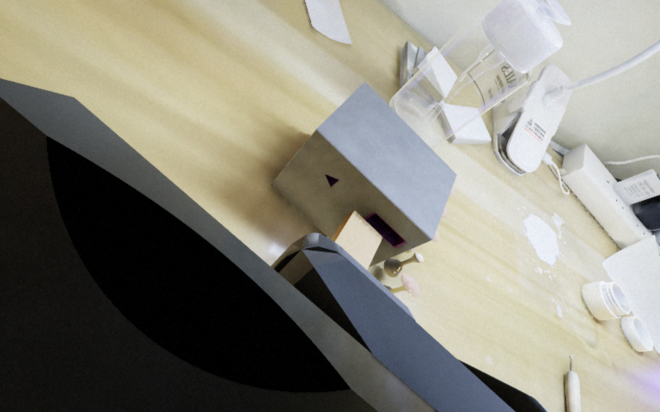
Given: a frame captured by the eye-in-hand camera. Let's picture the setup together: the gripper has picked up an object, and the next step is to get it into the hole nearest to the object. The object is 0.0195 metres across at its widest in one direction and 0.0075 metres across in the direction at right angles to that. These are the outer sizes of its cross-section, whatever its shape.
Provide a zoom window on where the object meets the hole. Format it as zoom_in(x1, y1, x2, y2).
zoom_in(310, 160, 450, 300)
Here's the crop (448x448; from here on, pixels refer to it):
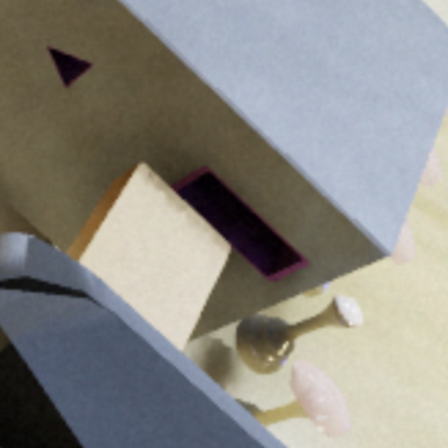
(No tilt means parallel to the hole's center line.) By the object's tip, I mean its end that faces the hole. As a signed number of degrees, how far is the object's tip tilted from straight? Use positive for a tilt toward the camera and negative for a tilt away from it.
-3.8°
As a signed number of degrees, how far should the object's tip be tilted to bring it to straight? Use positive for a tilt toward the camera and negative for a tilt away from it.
+3.8°
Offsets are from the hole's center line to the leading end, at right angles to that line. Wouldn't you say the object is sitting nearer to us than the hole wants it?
Yes
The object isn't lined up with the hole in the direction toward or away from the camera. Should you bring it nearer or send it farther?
Farther
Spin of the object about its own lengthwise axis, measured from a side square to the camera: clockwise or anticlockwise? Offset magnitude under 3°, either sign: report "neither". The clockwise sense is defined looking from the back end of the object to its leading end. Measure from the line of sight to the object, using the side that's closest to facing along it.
Clockwise
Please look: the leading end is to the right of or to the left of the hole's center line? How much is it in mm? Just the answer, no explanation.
Left, 9.7 mm
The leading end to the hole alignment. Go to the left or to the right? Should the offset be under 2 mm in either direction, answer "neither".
Right
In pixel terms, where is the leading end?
[172, 212]
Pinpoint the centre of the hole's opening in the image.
[239, 225]
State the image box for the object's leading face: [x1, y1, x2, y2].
[112, 158, 234, 263]
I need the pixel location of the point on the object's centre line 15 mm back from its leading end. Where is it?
[135, 279]
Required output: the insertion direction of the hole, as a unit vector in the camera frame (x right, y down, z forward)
[0.46, -0.62, 0.64]
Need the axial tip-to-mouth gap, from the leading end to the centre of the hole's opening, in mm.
6.1 mm
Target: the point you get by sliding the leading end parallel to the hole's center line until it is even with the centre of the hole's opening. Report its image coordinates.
[188, 186]
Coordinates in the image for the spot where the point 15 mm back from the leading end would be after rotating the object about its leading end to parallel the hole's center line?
[131, 282]
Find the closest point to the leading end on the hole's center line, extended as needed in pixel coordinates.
[225, 252]
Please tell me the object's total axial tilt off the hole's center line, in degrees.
4.0°
